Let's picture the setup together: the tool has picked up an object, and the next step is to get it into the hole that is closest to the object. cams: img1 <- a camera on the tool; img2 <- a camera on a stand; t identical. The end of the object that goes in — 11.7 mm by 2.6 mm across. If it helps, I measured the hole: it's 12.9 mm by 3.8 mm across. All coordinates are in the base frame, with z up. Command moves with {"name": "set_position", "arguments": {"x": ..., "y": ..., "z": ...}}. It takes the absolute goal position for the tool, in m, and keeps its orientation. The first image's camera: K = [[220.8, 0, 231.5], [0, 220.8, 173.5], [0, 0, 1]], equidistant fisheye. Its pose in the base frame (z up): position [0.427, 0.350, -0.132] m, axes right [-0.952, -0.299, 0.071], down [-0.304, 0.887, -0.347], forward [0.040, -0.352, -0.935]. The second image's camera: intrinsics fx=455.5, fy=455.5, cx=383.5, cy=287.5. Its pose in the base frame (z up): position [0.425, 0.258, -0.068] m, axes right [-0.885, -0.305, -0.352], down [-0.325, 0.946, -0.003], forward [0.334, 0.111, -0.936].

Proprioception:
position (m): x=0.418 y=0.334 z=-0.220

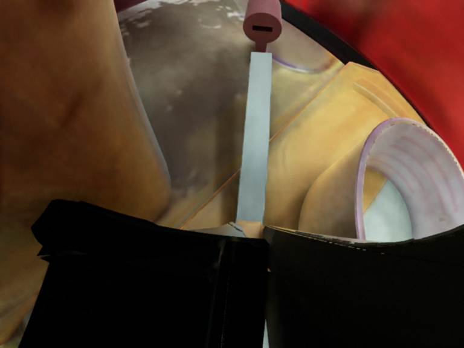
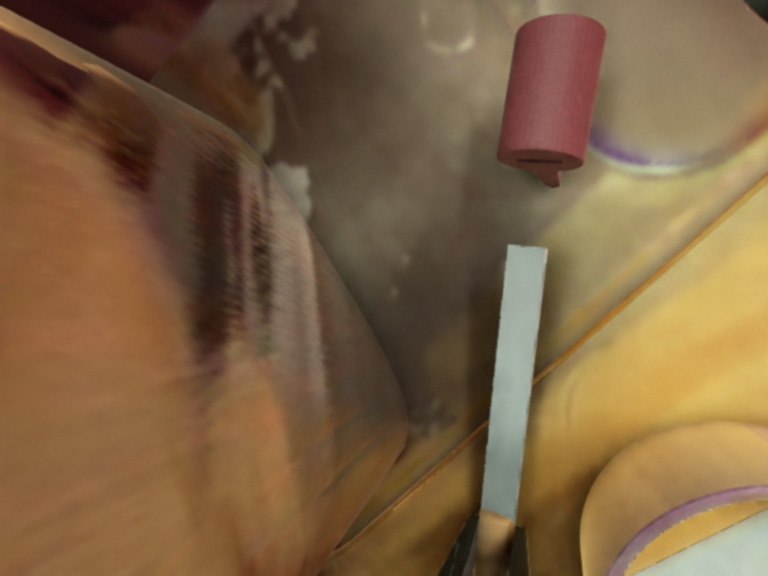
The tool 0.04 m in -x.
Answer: {"name": "set_position", "arguments": {"x": 0.378, "y": 0.334, "z": -0.220}}
